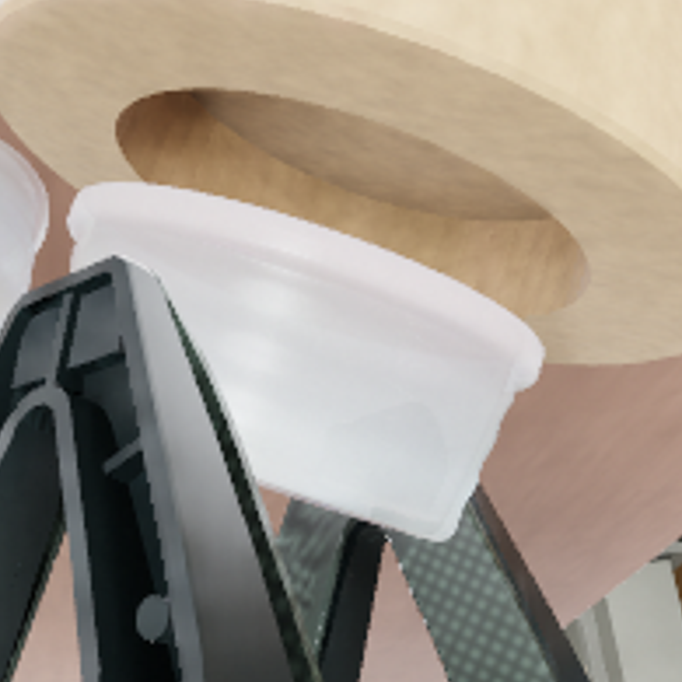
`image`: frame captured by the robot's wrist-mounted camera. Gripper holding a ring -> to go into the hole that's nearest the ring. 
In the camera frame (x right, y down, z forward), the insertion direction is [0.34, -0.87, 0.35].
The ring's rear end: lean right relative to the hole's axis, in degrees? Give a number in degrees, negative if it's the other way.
1

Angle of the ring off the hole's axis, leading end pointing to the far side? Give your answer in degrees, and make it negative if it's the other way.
-4

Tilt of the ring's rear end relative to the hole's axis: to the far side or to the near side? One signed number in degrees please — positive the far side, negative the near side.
4

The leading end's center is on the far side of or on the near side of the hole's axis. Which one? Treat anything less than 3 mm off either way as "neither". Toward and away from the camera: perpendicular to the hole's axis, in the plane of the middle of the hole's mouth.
neither

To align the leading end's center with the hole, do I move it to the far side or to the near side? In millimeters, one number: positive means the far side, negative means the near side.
-1.2
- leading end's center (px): (307, 283)
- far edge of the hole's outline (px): (323, 282)
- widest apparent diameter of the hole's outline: 499 px
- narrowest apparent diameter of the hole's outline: 169 px
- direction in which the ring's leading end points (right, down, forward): [0.33, -0.90, 0.28]
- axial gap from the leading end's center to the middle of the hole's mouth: 6.6 mm
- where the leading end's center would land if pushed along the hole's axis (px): (330, 218)
